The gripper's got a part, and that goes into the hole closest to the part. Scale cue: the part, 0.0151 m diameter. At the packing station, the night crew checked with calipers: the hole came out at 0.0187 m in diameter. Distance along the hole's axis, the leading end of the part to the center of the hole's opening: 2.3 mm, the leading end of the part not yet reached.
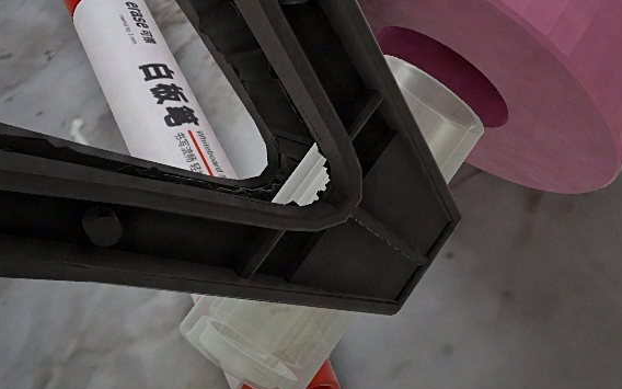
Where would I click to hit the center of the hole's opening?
[440, 79]
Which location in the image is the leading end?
[431, 94]
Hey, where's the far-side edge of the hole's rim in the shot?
[425, 101]
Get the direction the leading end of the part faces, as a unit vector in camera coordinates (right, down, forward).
[0.55, -0.80, 0.25]
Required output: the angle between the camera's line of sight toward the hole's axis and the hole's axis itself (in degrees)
69°
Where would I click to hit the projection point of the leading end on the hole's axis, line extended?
[429, 94]
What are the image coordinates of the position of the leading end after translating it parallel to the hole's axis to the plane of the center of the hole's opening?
[442, 79]
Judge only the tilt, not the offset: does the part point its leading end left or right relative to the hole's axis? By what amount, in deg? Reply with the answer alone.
right, 1°
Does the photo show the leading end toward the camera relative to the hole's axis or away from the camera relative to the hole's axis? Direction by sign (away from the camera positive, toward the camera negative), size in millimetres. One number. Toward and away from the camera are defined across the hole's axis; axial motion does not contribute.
0
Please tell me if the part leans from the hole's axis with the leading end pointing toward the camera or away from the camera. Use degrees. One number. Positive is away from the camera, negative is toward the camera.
-7
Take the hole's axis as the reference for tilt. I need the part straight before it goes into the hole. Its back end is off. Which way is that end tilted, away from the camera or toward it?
Away from the camera.
